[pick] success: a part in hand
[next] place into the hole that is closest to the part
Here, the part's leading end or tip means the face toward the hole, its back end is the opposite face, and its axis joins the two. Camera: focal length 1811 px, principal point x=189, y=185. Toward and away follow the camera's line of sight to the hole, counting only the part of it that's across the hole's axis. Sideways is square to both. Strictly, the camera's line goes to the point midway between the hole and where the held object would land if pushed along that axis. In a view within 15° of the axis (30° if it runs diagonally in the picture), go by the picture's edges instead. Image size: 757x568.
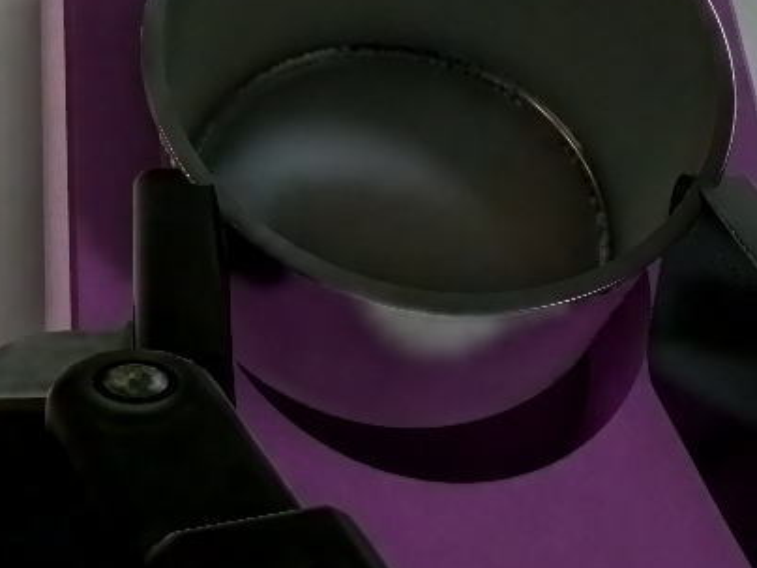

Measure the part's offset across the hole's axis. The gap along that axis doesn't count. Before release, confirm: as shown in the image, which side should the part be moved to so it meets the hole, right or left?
Right
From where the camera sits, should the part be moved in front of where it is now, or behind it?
behind
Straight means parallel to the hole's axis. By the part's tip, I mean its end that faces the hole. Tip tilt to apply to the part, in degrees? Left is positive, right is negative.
+7.6°
